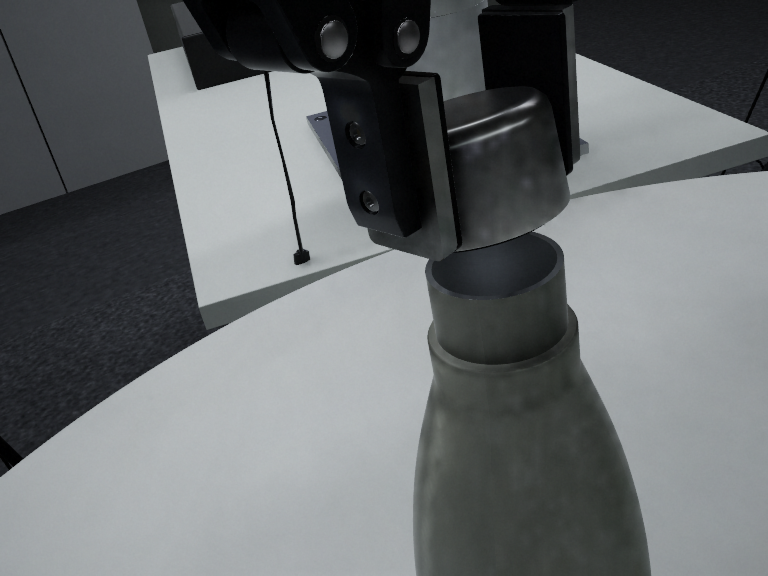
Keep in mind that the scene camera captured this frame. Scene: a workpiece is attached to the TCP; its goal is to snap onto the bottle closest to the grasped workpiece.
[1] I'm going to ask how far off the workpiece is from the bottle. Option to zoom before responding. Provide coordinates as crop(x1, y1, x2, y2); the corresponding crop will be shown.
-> crop(350, 80, 650, 380)
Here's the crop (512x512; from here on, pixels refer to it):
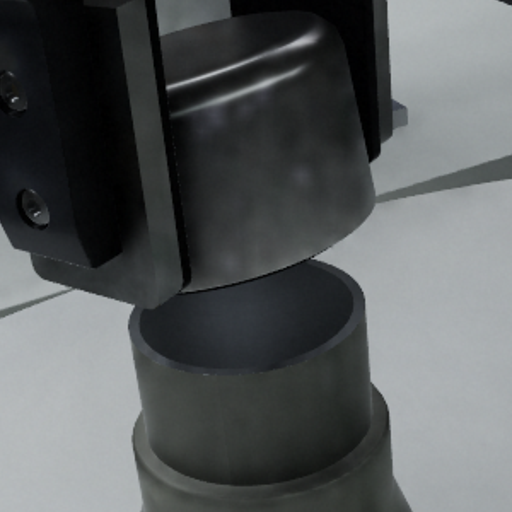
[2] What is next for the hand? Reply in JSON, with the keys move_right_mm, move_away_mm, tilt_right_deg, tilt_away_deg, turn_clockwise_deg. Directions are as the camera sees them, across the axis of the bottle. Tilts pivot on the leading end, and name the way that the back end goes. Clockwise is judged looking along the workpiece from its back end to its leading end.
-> {"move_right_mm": 0.7, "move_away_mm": -2.8, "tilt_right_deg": 7, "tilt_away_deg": -8, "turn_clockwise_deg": 0}
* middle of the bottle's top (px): (244, 310)
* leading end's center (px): (231, 241)
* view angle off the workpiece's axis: 71 deg
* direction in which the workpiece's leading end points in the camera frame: [0.29, 0.89, 0.36]
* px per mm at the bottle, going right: 7.4
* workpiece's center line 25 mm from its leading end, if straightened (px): (209, 63)
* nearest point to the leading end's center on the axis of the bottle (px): (237, 250)
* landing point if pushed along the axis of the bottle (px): (238, 300)
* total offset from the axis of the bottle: 3 mm
